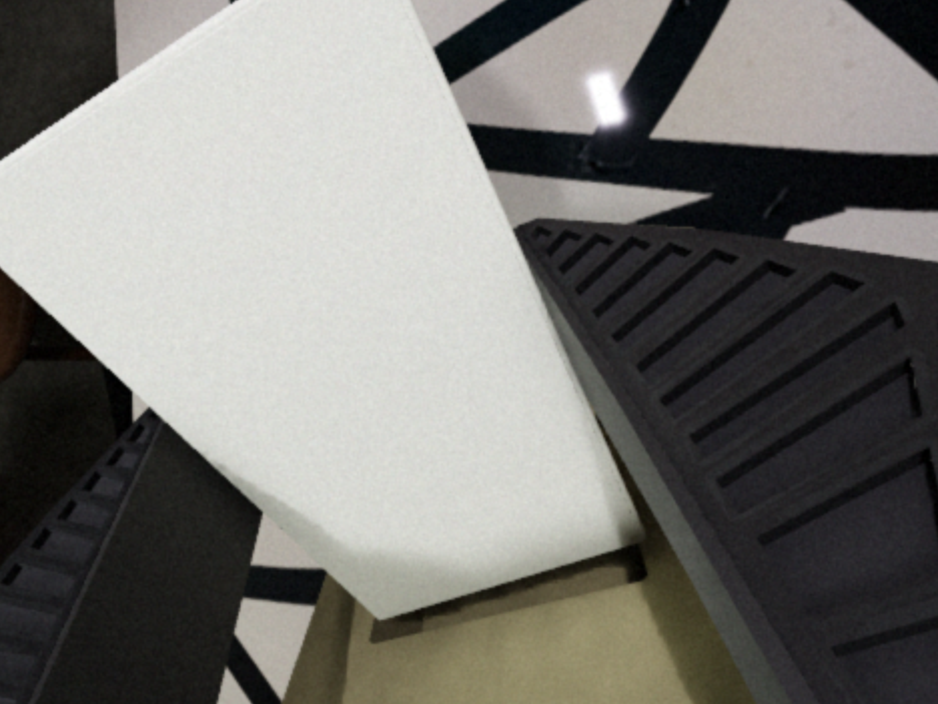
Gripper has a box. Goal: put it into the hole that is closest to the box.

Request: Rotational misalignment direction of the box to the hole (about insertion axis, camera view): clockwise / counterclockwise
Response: counterclockwise
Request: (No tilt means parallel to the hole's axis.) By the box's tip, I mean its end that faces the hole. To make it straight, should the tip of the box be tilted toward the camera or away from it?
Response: The tip should be tilted 19° toward the camera.
